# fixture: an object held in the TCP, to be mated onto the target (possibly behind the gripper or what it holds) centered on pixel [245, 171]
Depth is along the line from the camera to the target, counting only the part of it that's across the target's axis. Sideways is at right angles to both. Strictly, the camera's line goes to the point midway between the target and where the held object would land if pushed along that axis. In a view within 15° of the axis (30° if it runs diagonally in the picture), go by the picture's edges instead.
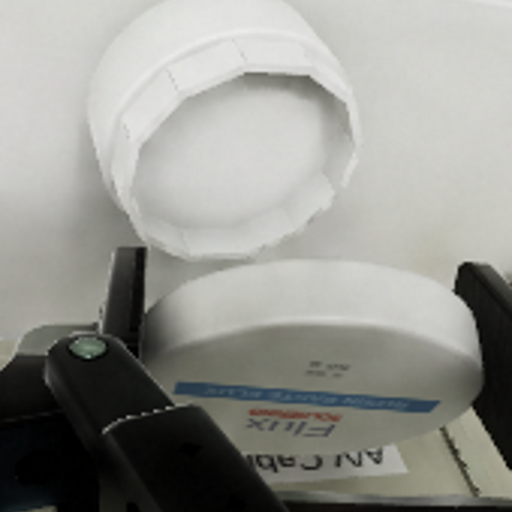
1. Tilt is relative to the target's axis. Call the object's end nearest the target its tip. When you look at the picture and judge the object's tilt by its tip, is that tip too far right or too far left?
The tip is too far right.
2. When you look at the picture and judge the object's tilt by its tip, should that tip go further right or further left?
The tip should go further left.
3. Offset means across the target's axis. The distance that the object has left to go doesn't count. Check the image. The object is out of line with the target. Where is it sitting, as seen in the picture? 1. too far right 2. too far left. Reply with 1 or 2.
2
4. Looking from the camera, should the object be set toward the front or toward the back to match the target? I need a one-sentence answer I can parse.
It should be set toward the front.
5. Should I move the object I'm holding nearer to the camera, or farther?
I should move it nearer.
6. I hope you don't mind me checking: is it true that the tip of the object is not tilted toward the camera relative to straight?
No
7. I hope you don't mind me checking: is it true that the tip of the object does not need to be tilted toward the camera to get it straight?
Yes
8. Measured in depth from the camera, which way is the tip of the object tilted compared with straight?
Toward the camera
